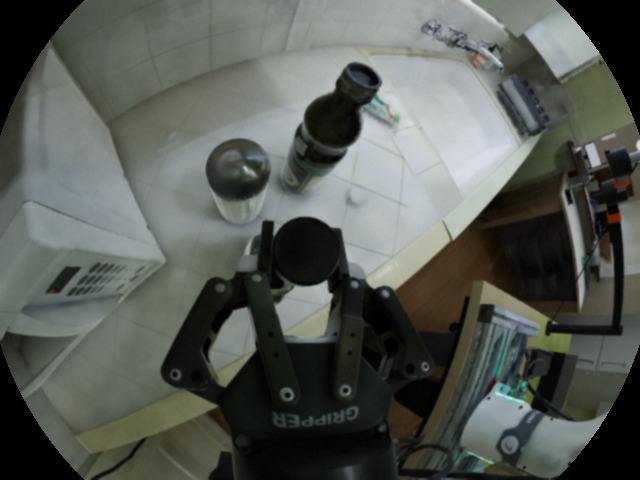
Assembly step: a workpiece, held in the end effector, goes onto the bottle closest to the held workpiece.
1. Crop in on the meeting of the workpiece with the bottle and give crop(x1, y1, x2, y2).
crop(210, 200, 370, 360)
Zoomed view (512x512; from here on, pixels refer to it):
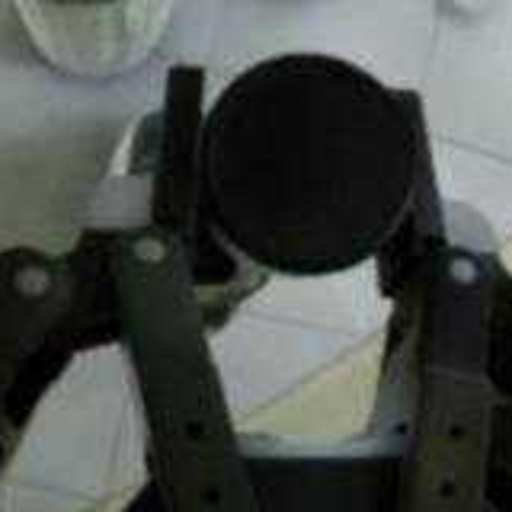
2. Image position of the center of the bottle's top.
(211, 220)
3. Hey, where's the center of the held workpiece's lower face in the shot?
(295, 172)
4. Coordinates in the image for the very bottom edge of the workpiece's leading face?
(296, 278)
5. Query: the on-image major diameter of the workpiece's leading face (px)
210 px
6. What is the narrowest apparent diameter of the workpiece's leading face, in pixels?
203 px
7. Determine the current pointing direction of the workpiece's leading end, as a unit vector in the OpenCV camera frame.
[-0.26, 0.18, 0.95]
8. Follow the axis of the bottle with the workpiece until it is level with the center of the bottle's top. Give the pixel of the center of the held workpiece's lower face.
(267, 182)
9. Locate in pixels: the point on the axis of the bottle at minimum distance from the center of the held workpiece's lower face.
(229, 218)
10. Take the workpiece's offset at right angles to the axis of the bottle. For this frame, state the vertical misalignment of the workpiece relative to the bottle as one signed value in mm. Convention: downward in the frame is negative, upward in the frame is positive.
+9 mm
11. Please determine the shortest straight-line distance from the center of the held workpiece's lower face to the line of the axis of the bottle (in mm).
16 mm
